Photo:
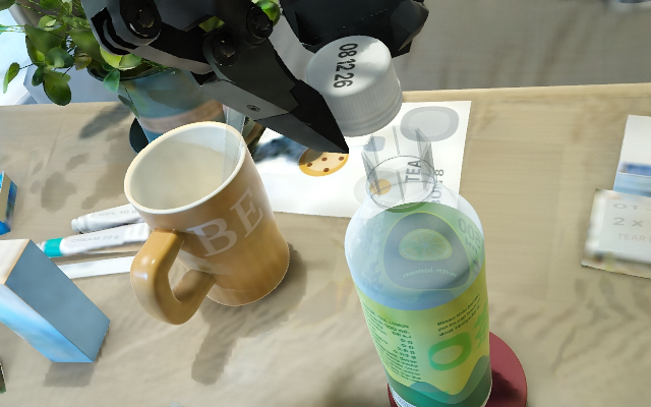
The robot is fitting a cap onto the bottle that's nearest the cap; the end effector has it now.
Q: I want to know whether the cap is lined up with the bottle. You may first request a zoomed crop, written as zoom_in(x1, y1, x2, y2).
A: zoom_in(290, 0, 490, 200)
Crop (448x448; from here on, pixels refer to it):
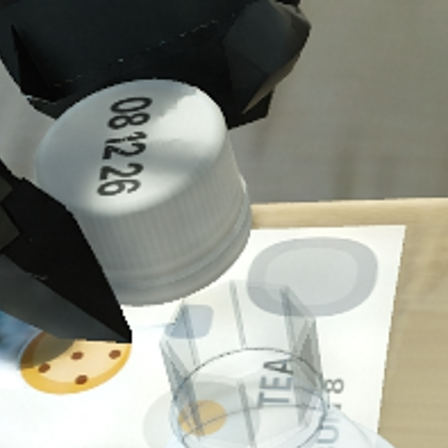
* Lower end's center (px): (157, 237)
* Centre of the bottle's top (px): (235, 329)
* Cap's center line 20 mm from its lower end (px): (127, 144)
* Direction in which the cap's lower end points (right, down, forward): [0.28, 0.57, 0.77]
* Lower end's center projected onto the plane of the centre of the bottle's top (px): (176, 316)
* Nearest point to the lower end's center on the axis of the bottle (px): (220, 249)
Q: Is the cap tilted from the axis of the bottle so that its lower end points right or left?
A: Right
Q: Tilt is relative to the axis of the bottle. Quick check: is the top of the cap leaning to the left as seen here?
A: Yes.
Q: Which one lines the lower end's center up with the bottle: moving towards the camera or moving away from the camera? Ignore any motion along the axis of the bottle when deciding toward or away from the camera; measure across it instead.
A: Towards
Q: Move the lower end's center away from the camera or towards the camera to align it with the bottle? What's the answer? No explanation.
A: Towards
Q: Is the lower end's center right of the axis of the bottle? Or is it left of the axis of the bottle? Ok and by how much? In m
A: Left, 0.0095 m
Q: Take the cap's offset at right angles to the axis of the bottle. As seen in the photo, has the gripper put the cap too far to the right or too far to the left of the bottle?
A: It has put it too far to the left.
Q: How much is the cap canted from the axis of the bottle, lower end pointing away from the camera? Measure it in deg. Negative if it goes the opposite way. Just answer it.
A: 6
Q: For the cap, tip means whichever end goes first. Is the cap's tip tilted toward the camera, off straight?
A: No.
